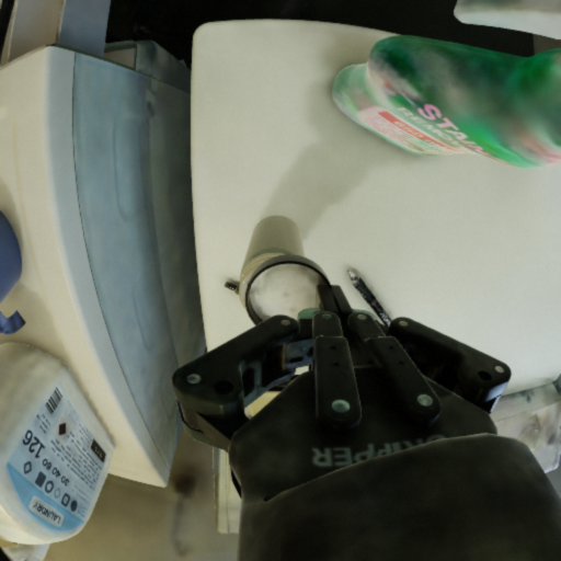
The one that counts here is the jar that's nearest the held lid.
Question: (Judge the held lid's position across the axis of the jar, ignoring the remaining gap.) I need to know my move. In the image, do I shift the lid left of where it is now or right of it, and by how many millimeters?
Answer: Left of it, 9.8 mm
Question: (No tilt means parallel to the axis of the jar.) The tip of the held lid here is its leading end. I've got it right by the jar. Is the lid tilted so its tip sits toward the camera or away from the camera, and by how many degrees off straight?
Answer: Tip away from the camera, 5.8°
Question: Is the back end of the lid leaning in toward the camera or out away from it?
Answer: toward
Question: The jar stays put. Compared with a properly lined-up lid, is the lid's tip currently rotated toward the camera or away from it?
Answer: The tip is rotated 5.8° away from the camera.
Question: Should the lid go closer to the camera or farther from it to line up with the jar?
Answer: Farther
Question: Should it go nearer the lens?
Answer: No
